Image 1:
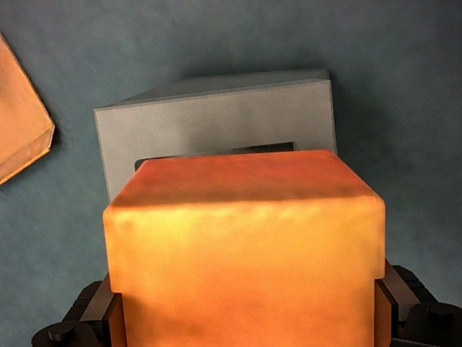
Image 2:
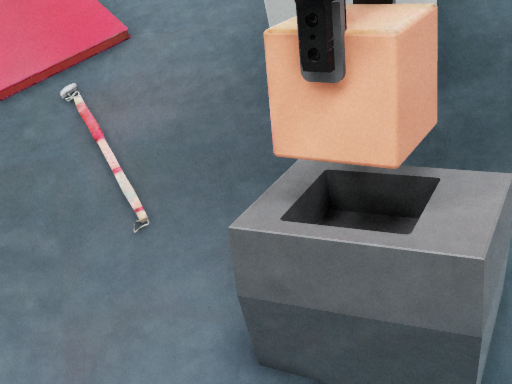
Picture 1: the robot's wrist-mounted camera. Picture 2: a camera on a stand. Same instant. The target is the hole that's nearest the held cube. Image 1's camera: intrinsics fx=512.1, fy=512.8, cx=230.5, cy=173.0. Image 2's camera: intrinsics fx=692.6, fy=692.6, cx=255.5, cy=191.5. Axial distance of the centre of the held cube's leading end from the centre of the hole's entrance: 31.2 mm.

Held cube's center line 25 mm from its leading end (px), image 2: [355, 95]
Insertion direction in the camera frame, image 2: [0.11, 0.91, 0.40]
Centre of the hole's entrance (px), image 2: [362, 198]
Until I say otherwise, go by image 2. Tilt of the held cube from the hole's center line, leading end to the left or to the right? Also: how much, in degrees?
1 deg left
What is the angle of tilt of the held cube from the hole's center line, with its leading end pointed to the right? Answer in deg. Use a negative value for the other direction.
-1
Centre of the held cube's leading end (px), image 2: [357, 140]
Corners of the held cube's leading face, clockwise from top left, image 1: [143, 159], [333, 148], [336, 319], [159, 329]
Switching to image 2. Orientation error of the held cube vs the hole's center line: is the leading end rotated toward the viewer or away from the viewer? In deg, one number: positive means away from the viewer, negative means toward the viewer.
0
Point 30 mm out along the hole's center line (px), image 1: [225, 252]
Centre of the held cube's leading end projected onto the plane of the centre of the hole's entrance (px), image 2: [360, 192]
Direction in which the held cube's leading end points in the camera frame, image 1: [0.00, -0.21, 0.98]
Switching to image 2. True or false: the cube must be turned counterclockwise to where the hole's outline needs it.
True
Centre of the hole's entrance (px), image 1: [226, 228]
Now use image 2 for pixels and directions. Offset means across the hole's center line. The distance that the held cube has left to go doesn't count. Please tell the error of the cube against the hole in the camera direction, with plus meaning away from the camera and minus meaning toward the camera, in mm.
+7.9 mm
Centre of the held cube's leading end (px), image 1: [243, 242]
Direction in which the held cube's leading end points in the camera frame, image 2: [0.10, 0.91, 0.41]
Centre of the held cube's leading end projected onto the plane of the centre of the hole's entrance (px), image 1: [241, 218]
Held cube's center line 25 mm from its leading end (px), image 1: [245, 267]
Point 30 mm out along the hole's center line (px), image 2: [360, 147]
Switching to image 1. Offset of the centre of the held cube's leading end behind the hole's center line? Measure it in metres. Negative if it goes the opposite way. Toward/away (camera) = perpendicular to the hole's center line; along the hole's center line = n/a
-0.0044
